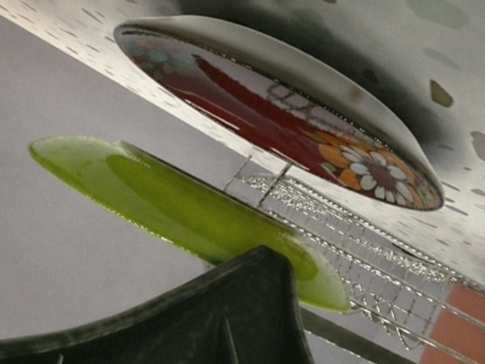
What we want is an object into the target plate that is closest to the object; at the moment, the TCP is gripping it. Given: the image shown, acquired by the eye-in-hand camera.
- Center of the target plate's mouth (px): (274, 131)
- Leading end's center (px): (214, 187)
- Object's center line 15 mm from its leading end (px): (199, 217)
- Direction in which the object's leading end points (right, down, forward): [0.46, -0.88, -0.08]
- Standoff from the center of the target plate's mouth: 36.0 mm
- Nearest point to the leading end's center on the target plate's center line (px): (237, 200)
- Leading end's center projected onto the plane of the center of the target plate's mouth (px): (252, 115)

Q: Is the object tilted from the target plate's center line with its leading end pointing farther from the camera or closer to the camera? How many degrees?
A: Closer, 1°

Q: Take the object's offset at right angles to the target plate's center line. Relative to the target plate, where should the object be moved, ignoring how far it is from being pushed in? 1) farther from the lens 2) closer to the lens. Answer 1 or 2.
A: 1

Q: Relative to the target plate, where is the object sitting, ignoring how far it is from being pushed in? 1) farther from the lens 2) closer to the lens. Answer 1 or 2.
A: 2

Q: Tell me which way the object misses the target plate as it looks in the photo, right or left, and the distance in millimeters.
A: Left, 12.0 millimeters

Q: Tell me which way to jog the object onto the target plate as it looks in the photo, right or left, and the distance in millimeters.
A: Right, 12.0 millimeters
